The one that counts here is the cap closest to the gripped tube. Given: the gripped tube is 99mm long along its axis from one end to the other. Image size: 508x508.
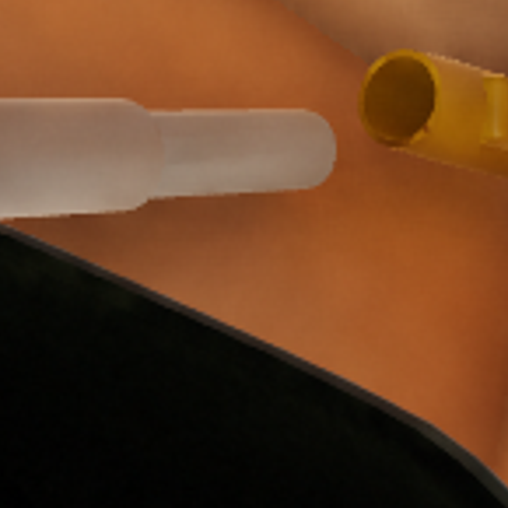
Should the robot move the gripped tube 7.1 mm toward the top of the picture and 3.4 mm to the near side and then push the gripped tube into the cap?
No. Swing the gripped tube's rear end 9 degrees toward the top of the picture, pivoting on its leading end. Then make that move, and guide it straight in.
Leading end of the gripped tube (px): [304, 149]
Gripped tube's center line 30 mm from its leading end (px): [90, 155]
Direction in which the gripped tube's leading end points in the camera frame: [0.68, -0.04, 0.74]
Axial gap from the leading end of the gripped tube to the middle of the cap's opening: 8.4 mm
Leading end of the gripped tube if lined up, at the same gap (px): [351, 84]
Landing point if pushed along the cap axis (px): [353, 160]
